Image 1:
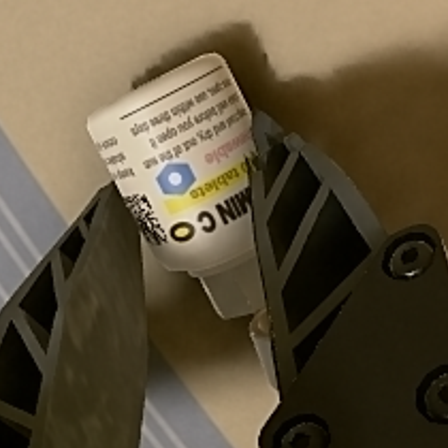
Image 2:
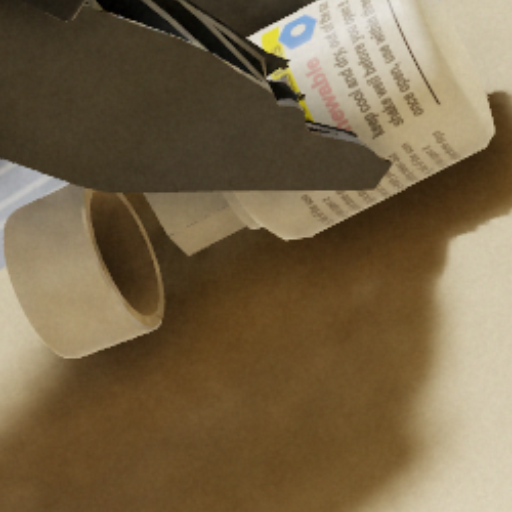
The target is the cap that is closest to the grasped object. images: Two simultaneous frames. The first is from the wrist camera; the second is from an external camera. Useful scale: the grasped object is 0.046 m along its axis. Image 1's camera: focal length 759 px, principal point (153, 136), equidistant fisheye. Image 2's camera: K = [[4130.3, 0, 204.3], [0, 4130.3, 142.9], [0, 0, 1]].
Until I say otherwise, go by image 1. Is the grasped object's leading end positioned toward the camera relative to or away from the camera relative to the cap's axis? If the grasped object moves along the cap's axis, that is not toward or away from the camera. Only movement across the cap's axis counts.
away

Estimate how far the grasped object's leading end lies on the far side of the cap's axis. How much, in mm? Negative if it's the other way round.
1.2

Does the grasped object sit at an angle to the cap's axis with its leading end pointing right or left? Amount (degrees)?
8 degrees right

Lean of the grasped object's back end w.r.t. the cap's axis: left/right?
left

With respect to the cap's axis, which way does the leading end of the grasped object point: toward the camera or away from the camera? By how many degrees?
1 degree toward

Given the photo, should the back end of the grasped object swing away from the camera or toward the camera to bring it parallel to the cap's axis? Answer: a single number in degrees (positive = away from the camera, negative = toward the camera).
-1
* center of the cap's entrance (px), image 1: (305, 309)
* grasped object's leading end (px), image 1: (257, 294)
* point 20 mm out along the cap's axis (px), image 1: (274, 215)
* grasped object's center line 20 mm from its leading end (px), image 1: (211, 204)
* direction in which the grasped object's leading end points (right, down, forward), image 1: [0.46, 0.89, 0.07]
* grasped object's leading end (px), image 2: (161, 198)
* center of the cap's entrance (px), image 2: (125, 251)
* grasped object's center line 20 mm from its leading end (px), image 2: (287, 132)
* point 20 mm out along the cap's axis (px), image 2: (252, 198)
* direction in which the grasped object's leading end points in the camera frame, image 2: [-0.87, 0.45, 0.20]
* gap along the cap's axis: 5.7 mm
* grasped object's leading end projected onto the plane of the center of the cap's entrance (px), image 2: (125, 213)
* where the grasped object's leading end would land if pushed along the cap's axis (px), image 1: (266, 320)

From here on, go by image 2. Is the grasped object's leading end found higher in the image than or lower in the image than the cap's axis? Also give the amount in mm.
4.8 mm higher
